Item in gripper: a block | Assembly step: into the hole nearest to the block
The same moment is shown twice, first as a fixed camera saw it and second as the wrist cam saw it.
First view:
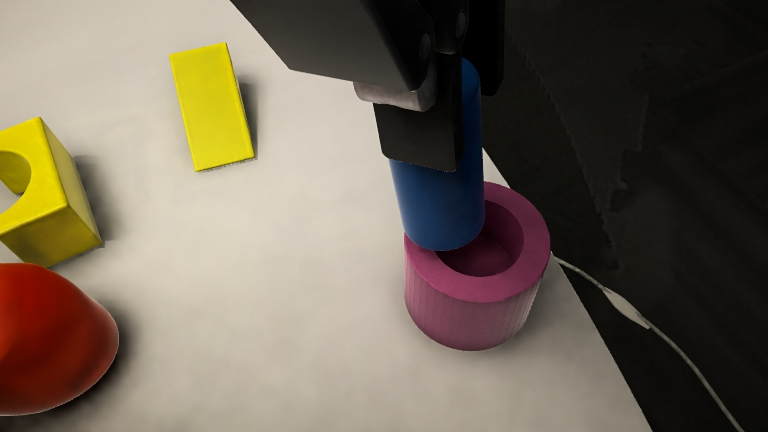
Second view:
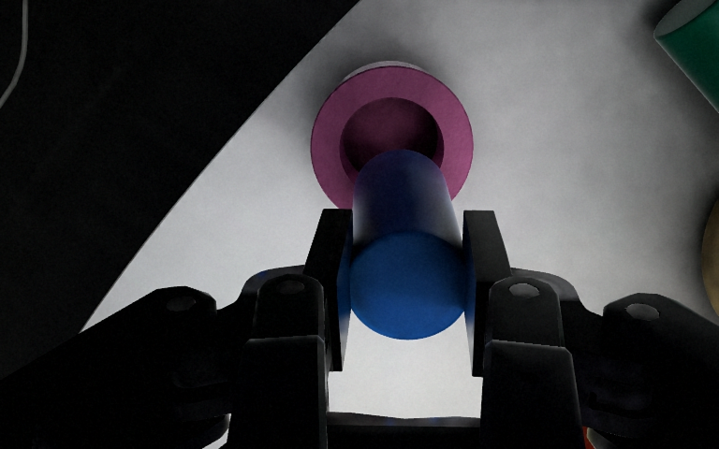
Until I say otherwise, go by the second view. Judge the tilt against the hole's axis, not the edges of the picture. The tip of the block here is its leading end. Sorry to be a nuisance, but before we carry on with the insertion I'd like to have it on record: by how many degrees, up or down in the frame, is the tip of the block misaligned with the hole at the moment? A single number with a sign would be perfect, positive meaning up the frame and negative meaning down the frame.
+8°

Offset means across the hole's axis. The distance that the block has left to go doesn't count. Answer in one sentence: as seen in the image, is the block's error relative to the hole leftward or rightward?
Its error is rightward.

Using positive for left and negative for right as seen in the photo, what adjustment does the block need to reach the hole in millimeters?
+2.7 mm

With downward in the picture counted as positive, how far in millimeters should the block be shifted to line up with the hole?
-12.4 mm

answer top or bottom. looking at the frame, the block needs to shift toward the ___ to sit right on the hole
top
